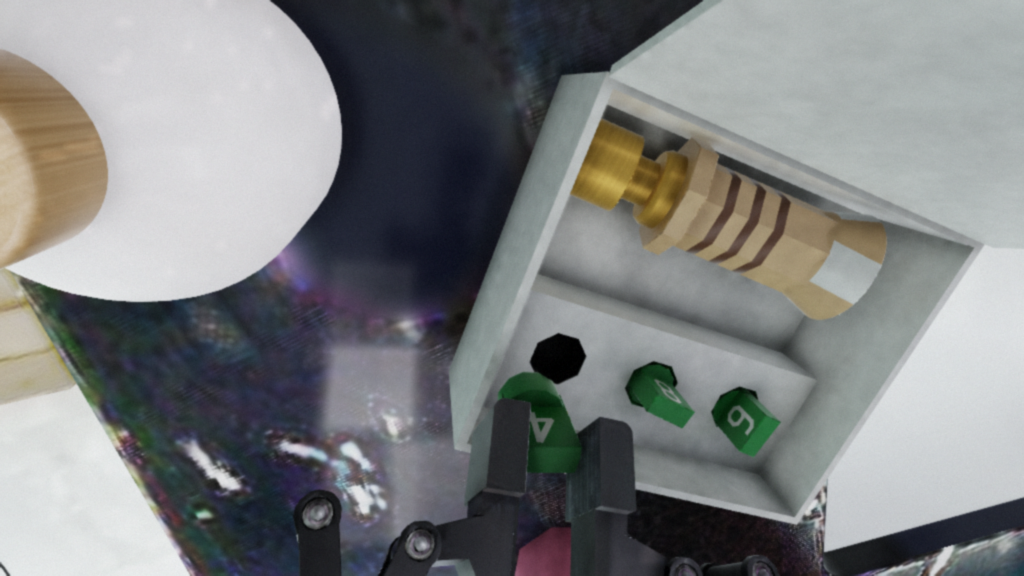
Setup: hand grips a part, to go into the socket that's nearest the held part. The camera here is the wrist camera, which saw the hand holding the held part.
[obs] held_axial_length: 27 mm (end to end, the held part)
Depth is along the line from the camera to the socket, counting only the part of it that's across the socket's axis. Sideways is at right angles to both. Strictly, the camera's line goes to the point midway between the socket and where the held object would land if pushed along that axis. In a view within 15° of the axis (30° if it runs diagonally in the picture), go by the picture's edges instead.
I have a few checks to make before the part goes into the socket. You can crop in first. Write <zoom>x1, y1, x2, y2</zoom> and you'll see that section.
<zoom>390, 220, 700, 530</zoom>
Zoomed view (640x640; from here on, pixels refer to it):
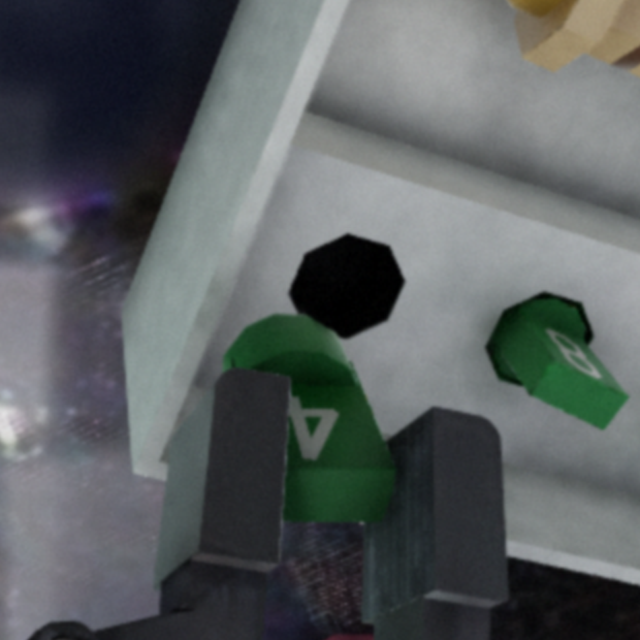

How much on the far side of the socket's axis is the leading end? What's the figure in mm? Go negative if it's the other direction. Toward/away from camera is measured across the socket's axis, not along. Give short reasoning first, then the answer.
Leading end at (281, 362), socket at (347, 287)
Gap along the axis ≈ 31.6 mm
Pushed straight in, it lands at (247, 251)
Its miss has a component of 70.4 px nearer to the camera
Scale that way ≈ 5.55 px/mm
Offset = 70.4 / 5.55 = 12.7 mm
So: -12.7

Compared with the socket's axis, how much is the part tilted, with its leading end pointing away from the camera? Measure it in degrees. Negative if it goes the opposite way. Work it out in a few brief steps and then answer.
Leading end at (281, 362)
20 mm back along its center line: (309, 456)
If it were straight, that would be at (312, 459)
The difference has a component of 4.2 px nearer to the camera
At about 7.29 px/mm, that's 4.2 / 7.29 = 0.6 mm
Its tail end leans asin(0.6 / 20) = 2° that way, so its leading end points further from the camera
So: 2
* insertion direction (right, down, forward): [-0.15, -0.35, 0.92]
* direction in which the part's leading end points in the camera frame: [-0.13, -0.33, 0.93]
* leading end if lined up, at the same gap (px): (401, 401)
